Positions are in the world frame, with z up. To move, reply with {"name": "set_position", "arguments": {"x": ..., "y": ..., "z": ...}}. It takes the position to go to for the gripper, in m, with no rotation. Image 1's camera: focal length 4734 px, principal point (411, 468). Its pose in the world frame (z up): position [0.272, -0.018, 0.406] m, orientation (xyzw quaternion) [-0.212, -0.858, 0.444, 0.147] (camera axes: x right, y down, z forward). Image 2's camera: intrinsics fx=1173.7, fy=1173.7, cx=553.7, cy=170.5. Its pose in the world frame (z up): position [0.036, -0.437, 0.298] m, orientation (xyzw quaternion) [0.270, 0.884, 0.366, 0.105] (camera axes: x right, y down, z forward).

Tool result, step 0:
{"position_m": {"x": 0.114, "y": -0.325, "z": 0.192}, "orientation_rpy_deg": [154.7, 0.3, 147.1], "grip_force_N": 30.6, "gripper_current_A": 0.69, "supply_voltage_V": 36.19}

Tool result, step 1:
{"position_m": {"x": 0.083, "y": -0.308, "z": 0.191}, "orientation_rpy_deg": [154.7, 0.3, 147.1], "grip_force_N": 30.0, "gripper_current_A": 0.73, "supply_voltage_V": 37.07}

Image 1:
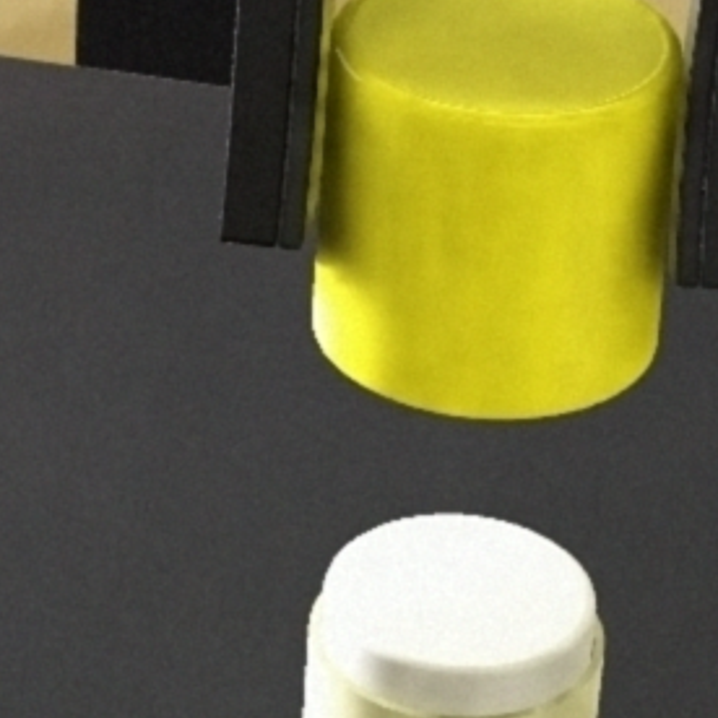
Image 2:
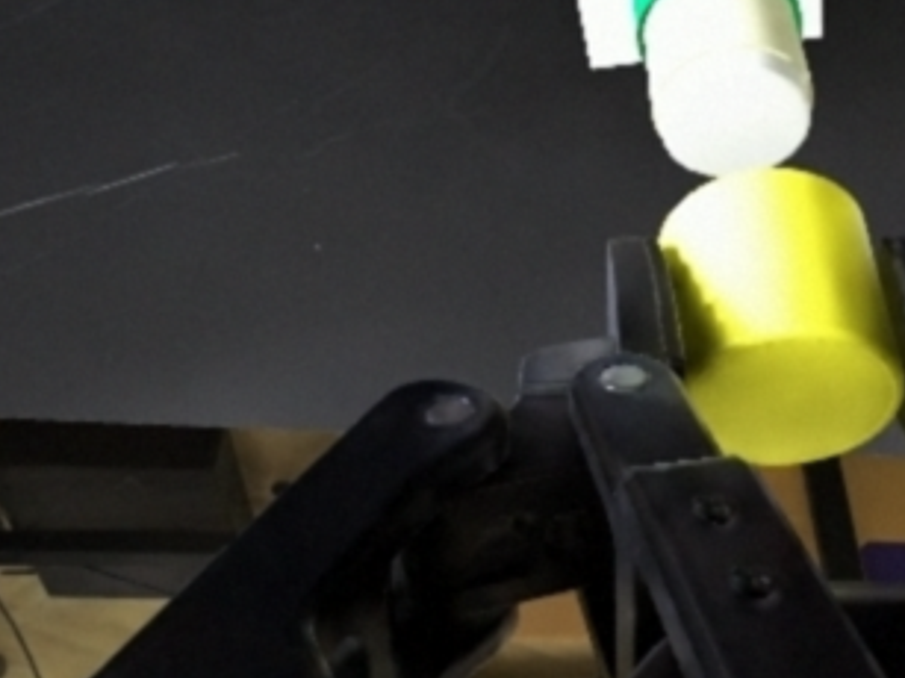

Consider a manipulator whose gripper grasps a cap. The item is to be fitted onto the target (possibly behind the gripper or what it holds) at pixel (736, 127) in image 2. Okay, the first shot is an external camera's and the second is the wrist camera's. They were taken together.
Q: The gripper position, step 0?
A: {"x": 0.114, "y": -0.325, "z": 0.192}
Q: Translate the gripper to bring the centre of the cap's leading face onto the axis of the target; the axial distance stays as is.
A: {"name": "set_position", "arguments": {"x": 0.084, "y": -0.307, "z": 0.191}}
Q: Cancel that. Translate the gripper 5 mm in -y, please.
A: {"name": "set_position", "arguments": {"x": 0.083, "y": -0.313, "z": 0.191}}
